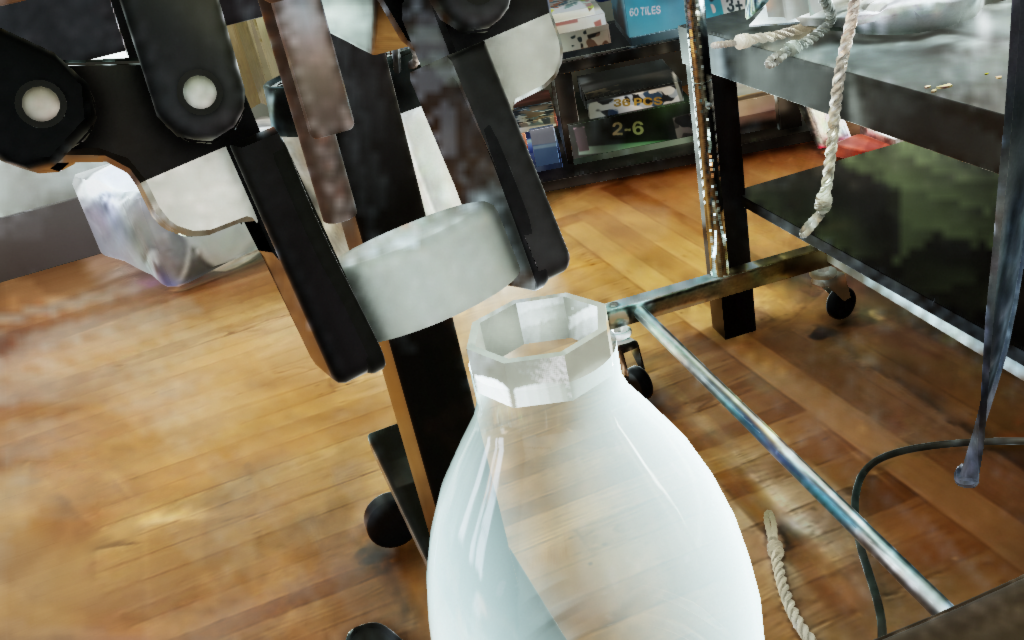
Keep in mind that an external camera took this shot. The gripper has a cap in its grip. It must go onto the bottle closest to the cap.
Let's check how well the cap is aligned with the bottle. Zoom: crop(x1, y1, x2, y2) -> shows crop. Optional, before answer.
crop(210, 60, 760, 610)
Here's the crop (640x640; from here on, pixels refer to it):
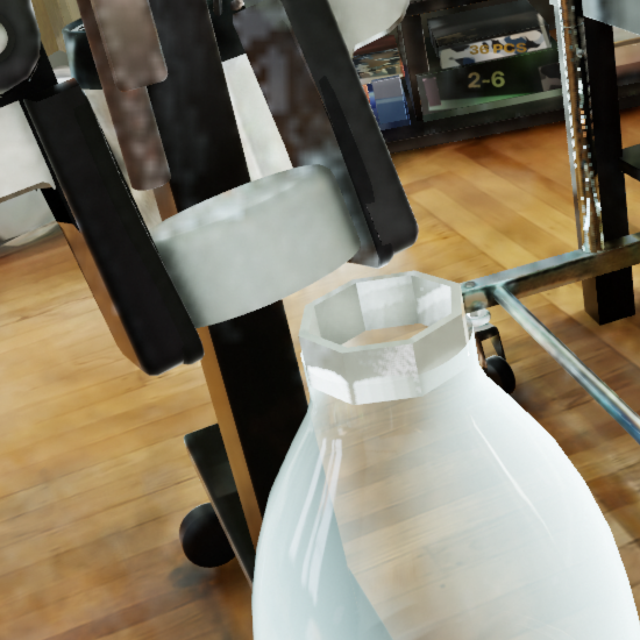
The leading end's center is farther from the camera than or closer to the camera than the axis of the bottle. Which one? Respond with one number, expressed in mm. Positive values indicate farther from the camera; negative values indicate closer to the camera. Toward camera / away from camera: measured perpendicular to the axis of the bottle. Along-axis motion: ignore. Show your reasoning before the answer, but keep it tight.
Leading end at (261,283), bottle at (380,308)
Gap along the axis ≈ 8.8 mm
Pushed straight on, it lands at (275,339)
Its miss has a component of 6.4 px closer to the camera
Scale that way ≈ 3.14 px/mm
Offset = 6.4 / 3.14 = 2.0 mm
=> -2.0
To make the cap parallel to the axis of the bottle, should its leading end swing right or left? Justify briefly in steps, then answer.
Leading end at (261,283)
10 mm back along its center line: (232,216)
If it were straight, that would be at (244,216)
The difference has a component of 12.1 px left
At about 7.49 px/mm, that's 12.1 / 7.49 = 1.6 mm
Its tail end leans asin(1.6 / 10) = 9° that way, so its leading end points right
=> Left
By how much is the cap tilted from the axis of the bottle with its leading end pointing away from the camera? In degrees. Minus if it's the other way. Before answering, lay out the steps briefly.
If it were straight, the cap would be seen about 67° from end-on
It's seen about 79° from end-on
Its tail end leans 79 - 67 = 12° farther from the camera, so its leading end points closer to the camera
=> -12
